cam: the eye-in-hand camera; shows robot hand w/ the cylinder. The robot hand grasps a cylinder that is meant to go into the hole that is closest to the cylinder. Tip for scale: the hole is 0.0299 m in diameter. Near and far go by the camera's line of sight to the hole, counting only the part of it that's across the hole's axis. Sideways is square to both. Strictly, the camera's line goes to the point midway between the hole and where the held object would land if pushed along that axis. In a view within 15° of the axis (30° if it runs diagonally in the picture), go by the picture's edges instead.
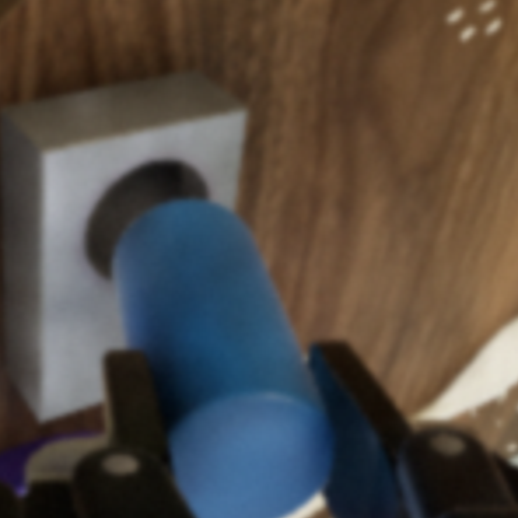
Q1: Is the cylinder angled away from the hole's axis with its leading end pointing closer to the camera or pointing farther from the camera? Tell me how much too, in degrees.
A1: farther, 18°
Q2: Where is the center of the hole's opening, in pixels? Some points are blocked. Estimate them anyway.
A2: [148, 223]
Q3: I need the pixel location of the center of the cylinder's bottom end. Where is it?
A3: [184, 262]
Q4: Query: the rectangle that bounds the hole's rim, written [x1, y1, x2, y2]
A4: [84, 159, 209, 283]
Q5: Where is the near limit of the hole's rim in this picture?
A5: [110, 185]
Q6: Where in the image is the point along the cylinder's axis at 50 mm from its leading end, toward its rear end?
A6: [233, 426]
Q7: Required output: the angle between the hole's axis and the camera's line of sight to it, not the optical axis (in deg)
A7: 45°
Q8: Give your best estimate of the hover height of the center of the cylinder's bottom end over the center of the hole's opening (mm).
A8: 14.5 mm
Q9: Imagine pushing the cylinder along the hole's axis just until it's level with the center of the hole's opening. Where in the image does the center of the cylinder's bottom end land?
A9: [147, 224]
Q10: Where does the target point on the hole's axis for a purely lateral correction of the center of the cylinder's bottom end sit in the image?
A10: [185, 260]
